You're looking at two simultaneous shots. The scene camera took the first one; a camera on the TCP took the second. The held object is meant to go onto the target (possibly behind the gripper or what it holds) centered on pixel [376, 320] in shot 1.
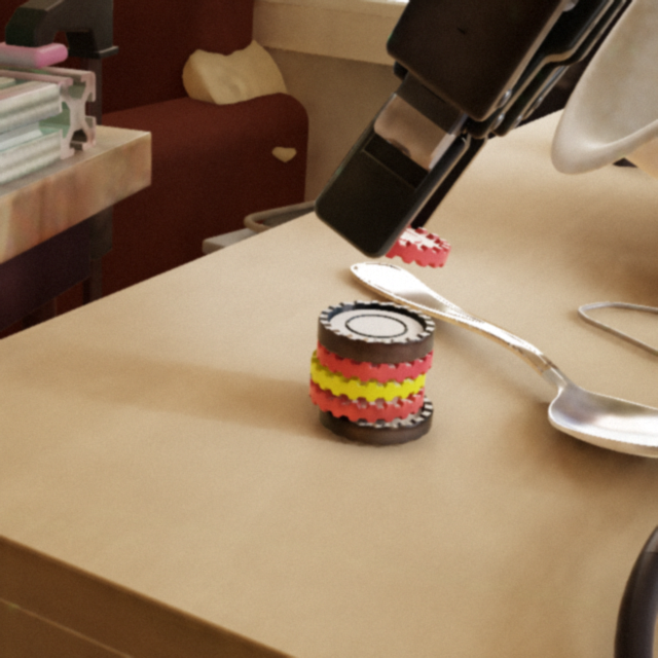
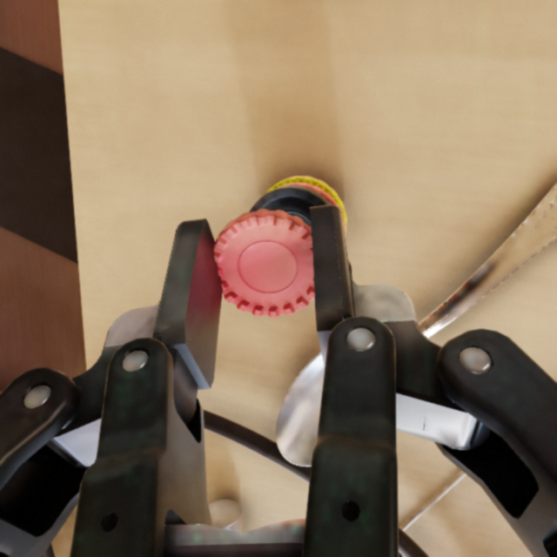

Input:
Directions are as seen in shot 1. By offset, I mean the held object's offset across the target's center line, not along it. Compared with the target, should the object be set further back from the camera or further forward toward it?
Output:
Further back
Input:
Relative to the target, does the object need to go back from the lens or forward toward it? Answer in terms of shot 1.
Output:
Back from the lens, 2 mm.
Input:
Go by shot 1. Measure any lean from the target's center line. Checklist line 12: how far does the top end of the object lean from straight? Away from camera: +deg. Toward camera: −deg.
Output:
6°
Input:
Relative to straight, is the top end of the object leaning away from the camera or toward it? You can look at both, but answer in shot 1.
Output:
It leans 6 degrees away from the camera.
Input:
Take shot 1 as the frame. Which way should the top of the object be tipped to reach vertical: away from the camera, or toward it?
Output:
toward
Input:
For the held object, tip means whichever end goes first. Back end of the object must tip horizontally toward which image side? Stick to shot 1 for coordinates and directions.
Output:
Left
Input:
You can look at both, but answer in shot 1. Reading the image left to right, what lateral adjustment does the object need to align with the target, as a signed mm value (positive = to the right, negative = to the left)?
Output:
-1 mm
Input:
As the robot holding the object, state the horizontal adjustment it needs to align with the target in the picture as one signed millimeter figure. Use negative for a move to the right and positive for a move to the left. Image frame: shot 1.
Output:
+1 mm
